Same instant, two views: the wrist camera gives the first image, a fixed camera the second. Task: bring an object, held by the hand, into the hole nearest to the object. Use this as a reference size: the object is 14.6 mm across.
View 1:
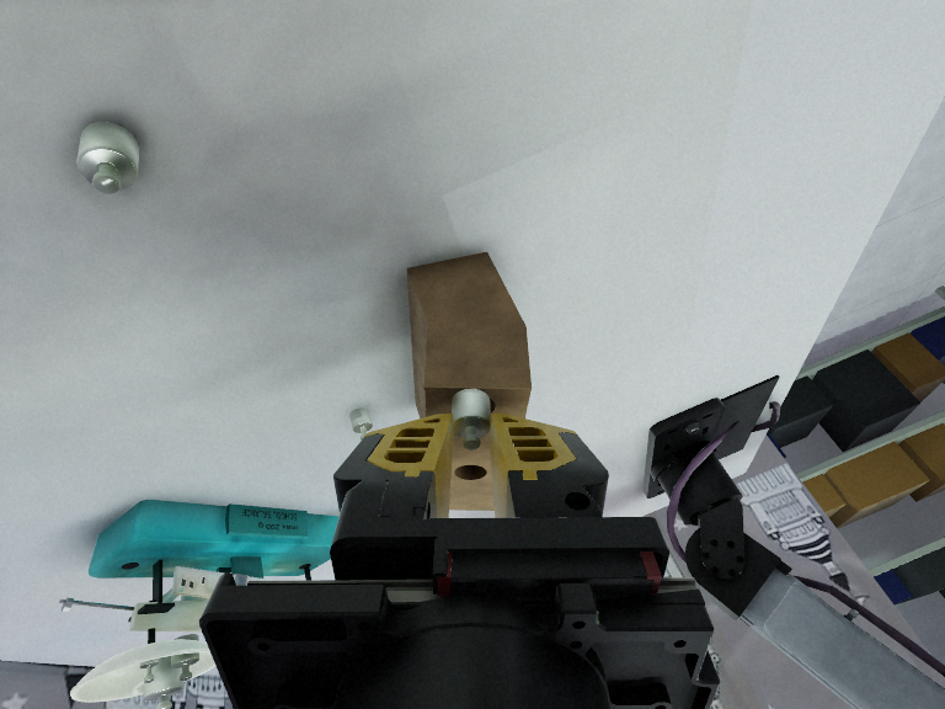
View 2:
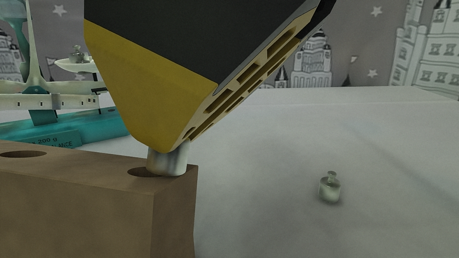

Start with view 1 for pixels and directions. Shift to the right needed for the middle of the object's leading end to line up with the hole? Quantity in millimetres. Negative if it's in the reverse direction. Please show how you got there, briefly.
Leading end at (470, 400), hole at (475, 406)
Gap along the axis ≈ 0.7 mm
Pushed straight in, it lands at (470, 398)
Its miss has a component of 4.9 px to the left
Scale that way ≈ 2.59 px/mm
Offset = 4.9 / 2.59 = 1.9 mm
Answer: 1.9
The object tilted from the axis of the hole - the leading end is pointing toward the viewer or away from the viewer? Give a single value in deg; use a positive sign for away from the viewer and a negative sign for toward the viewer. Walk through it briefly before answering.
Leading end at (470, 400)
20 mm back along its center line: (471, 444)
If it were straight, that would be at (470, 446)
The difference has a component of 2.2 px toward the viewer
At about 1.4 px/mm, that's 2.2 / 1.4 = 1.6 mm
Its back end leans asin(1.6 / 20) = 5° that way, so its leading end points away from the viewer
Answer: 5
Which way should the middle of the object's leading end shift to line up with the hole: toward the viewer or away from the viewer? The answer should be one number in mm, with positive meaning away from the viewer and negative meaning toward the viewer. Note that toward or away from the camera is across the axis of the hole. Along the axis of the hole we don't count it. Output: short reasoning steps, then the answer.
View 1: leading end at (470, 400), hole at (475, 406)
View 2: leading end at (166, 170), hole at (149, 171)
Let g be the gap along the axis, d the offset away from view 1's camera, and s the offset to the right in view 1
s ≈ -1.9 mm
In view 1 it looks -2.5 mm out along the axis: 0.83 g + 0.55 d = -2.5
In view 2 it looks 5.8 mm across the axis (right is positive): -0.91 d - 0.42 s = 5.8
Solving: g = 0.6 mm, d = -5.5 mm
Answer: 5.5
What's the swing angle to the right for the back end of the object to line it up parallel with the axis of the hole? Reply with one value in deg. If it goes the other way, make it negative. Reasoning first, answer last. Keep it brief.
Leading end at (470, 400)
20 mm back along its center line: (471, 444)
If it were straight, that would be at (470, 446)
The difference has a component of 0.7 px to the right
At about 2.81 px/mm, that's 0.7 / 2.81 = 0.2 mm
Its back end leans asin(0.2 / 20) = 1° that way, so its leading end points to the left
Answer: -1
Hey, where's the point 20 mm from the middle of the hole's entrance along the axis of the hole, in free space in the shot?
(476, 452)
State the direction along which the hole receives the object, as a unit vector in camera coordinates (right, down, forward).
[0.00, -0.78, 0.63]
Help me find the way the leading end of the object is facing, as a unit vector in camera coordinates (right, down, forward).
[-0.02, -0.72, 0.69]
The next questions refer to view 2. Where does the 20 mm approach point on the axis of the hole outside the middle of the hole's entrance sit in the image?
(152, 117)
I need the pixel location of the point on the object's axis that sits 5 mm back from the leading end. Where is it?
(167, 157)
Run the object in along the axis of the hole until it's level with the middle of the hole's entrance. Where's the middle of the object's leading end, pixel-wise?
(165, 172)
